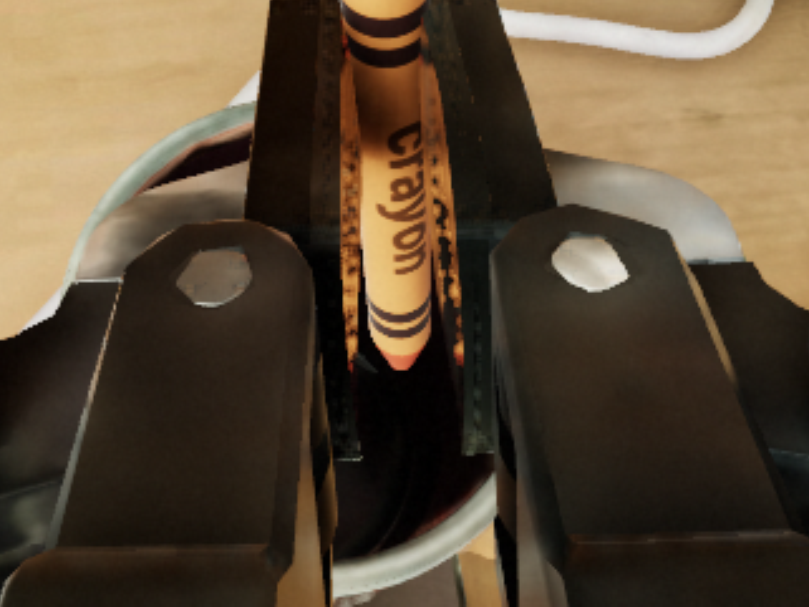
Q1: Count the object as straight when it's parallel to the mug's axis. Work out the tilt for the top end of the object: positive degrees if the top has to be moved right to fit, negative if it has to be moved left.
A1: +10°
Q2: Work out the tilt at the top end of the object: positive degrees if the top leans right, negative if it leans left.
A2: -10°
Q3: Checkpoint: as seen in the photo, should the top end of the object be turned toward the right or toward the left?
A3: right
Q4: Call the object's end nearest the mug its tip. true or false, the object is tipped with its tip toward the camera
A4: true
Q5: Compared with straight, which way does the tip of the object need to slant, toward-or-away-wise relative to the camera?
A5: Away from the camera
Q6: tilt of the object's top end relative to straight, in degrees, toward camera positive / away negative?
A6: -2°
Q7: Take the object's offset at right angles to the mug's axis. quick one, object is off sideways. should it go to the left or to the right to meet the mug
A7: to the left
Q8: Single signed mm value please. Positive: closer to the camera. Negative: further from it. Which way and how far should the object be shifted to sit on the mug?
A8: -2.5
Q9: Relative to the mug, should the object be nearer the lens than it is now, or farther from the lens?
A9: Farther
